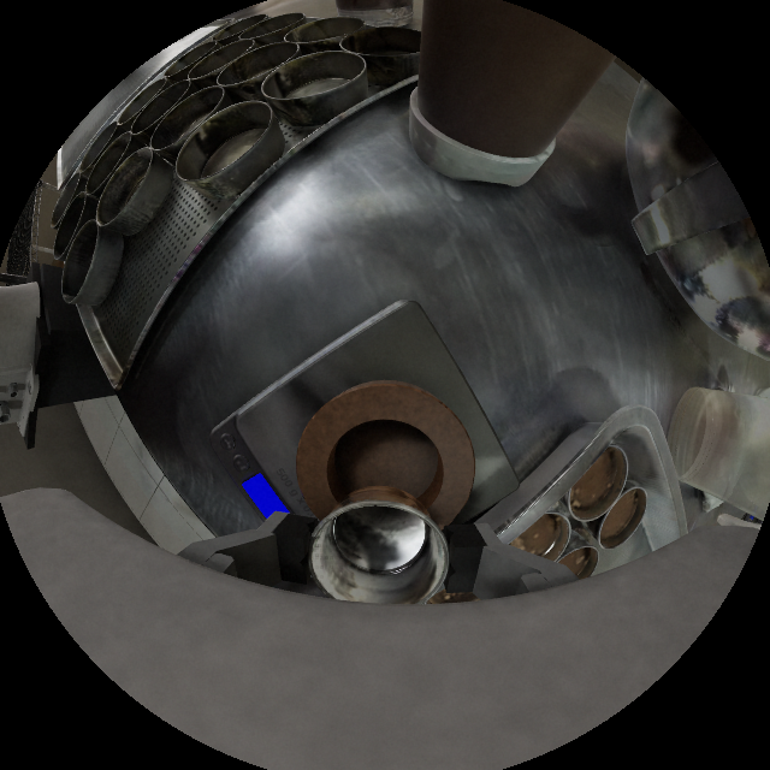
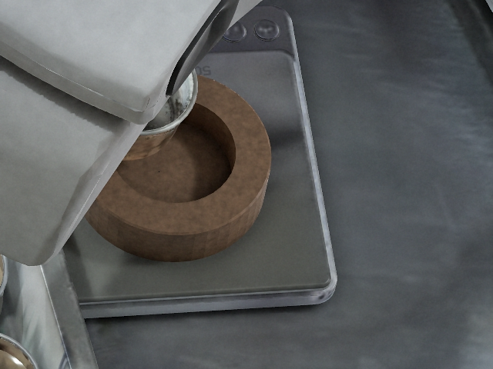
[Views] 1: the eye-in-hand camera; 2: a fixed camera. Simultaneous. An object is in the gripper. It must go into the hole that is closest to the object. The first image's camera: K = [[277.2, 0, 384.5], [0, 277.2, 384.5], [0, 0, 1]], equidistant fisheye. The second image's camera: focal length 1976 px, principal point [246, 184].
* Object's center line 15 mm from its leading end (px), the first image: [378, 552]
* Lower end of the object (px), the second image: [120, 111]
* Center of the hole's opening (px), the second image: [173, 149]
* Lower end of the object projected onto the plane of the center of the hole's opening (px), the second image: [119, 121]
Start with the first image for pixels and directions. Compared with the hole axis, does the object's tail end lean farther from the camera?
No
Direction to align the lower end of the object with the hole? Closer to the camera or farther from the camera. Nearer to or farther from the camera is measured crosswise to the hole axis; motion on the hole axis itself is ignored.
Closer
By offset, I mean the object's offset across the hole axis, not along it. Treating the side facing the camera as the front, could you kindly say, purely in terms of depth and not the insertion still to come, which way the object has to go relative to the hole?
Toward the front
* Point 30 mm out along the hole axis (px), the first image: [381, 521]
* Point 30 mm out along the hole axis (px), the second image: [180, 99]
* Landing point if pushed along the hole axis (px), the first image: [380, 524]
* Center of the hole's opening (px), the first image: [384, 476]
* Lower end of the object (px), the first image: [380, 533]
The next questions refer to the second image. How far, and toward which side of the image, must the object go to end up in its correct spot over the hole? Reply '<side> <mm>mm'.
right 19.3mm
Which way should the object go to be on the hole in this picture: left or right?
right
